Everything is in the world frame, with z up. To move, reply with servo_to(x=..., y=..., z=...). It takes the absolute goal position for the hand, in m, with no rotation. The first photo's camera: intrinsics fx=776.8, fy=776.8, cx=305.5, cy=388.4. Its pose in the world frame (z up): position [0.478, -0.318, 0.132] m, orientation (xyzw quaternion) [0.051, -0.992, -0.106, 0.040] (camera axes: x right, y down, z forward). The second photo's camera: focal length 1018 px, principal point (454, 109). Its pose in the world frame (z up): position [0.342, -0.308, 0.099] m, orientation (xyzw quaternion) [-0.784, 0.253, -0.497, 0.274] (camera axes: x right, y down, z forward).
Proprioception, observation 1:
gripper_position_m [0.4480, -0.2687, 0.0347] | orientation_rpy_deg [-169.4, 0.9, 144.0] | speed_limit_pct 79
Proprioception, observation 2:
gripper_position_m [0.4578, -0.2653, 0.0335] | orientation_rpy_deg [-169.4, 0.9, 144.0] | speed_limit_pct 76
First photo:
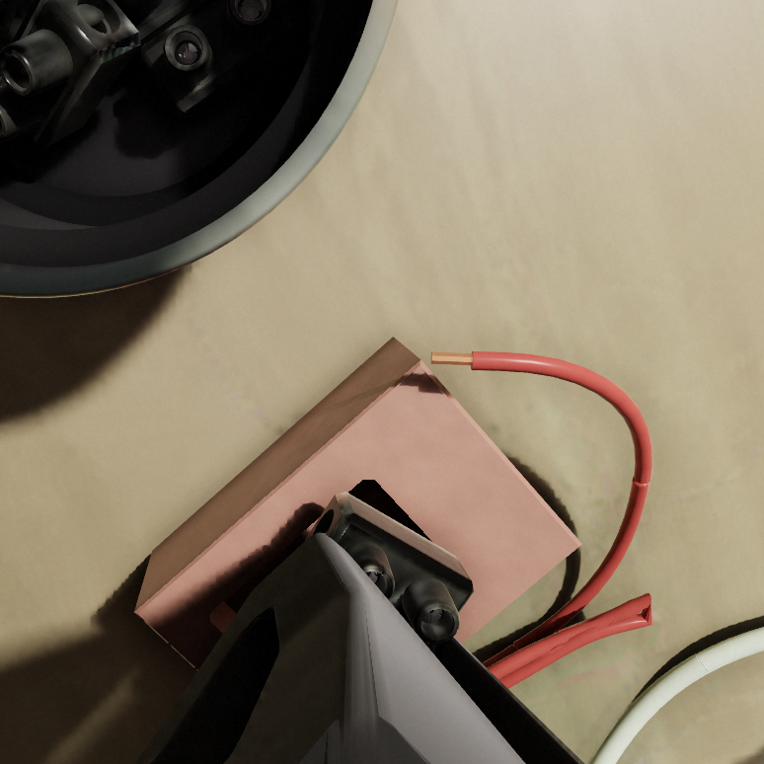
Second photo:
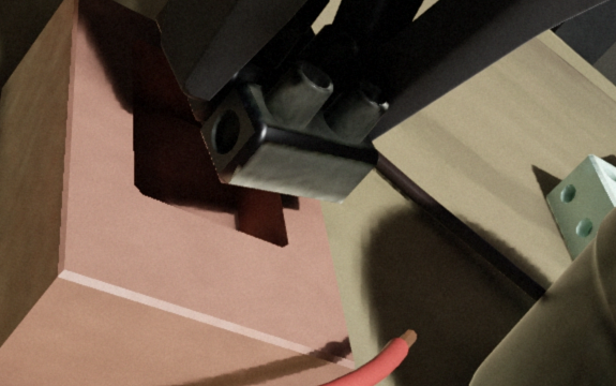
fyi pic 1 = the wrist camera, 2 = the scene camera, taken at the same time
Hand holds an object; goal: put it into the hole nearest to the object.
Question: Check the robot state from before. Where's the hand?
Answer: [0.4578, -0.2653, 0.0335]
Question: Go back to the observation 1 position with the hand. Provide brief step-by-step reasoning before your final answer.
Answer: Now at [0.4578, -0.2653, 0.0335]
Move by [-0.0098, -0.0034, 0.0012]
x: 0.4578 - 0.0098 = 0.4480
y: -0.2653 - 0.0034 = -0.2687
z: 0.0335 + 0.0012 = 0.0347
=> servo_to(x=0.4480, y=-0.2687, z=0.0347)
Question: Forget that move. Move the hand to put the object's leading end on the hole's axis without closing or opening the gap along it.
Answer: servo_to(x=0.4574, y=-0.2636, z=0.0335)
